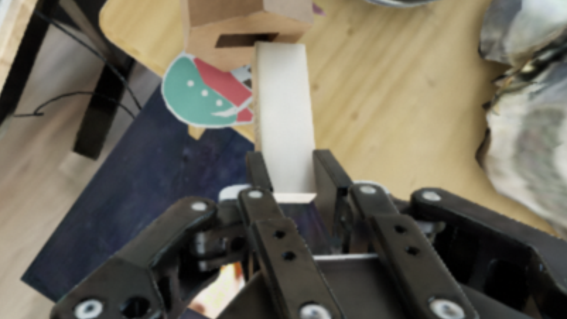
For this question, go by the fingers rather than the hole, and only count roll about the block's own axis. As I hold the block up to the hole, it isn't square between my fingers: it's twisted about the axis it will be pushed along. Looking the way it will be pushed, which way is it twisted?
Clockwise

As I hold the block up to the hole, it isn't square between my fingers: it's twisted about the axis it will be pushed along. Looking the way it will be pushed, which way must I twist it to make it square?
Counterclockwise

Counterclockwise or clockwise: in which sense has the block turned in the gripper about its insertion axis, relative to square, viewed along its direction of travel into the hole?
Clockwise

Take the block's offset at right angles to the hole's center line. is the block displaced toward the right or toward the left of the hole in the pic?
toward the right

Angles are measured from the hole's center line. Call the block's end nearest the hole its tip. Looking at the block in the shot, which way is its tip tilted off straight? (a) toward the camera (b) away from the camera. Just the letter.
b

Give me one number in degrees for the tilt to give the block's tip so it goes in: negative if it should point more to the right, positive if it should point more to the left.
+2°

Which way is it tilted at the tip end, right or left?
right

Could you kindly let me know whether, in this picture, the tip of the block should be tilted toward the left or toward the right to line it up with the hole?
The tip should be tilted toward the left.

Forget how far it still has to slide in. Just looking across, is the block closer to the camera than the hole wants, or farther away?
farther away

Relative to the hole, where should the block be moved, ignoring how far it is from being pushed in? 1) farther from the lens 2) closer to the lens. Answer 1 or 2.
2
